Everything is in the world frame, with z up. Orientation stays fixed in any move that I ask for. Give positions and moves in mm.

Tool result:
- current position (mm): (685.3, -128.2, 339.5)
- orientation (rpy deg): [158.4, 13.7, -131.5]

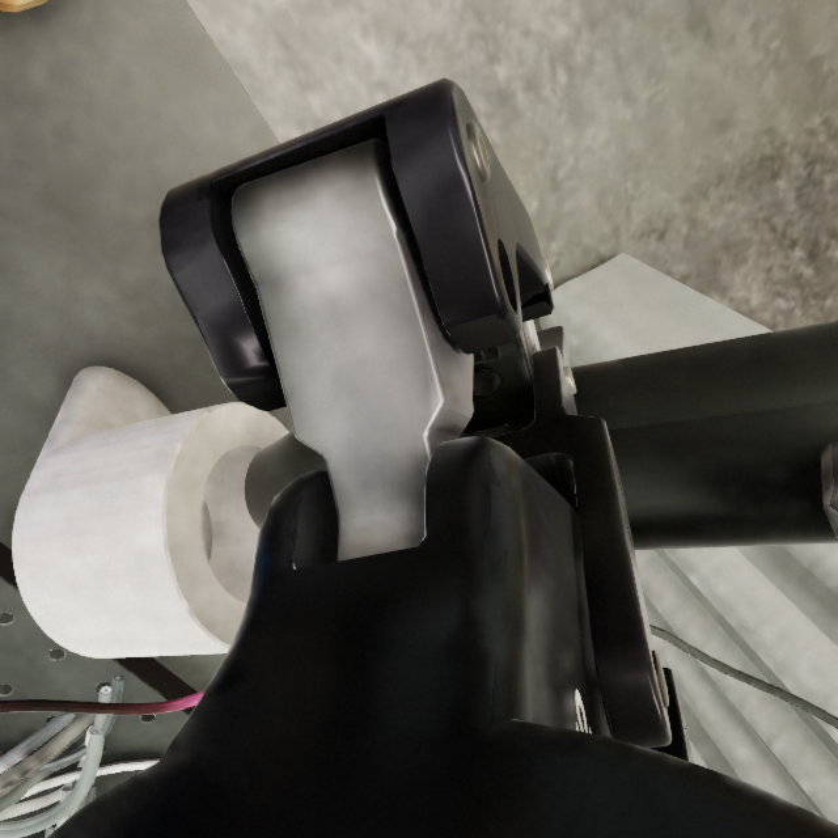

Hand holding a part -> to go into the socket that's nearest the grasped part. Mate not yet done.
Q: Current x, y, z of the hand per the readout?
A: (685.3, -128.2, 339.5)
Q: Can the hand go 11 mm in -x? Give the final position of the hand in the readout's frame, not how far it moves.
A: (674.3, -128.2, 339.5)
